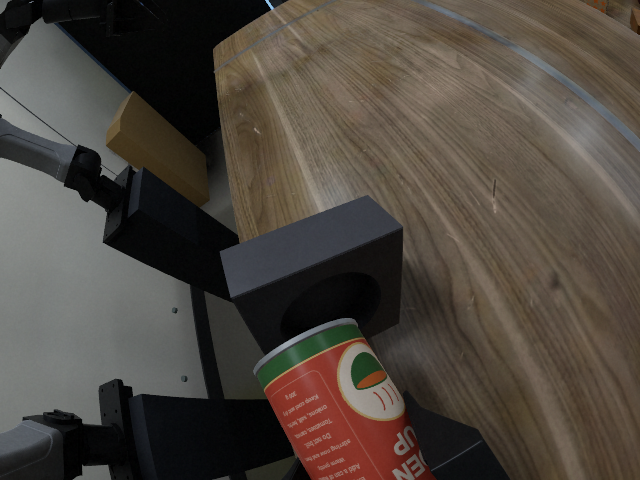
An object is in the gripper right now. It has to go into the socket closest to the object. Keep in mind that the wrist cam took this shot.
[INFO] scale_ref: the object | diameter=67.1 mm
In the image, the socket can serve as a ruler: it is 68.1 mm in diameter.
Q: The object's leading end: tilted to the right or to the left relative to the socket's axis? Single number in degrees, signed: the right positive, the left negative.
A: -2

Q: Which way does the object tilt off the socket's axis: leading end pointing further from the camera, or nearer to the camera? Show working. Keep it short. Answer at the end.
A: If it were straight, the object would be seen about 58° from end-on
It's seen about 76° from end-on
Its rear end leans 76 - 58 = 18° further from the camera, so its leading end points nearer to the camera
Answer: Nearer
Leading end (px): x=305, y=349
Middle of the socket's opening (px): x=333, y=315
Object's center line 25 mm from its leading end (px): x=326, y=386
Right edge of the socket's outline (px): x=380, y=289
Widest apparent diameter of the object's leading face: 114 px
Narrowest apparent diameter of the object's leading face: 28 px
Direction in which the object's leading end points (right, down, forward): [-0.47, -0.73, 0.50]
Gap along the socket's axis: 13.0 mm
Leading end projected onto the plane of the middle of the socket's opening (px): x=298, y=333
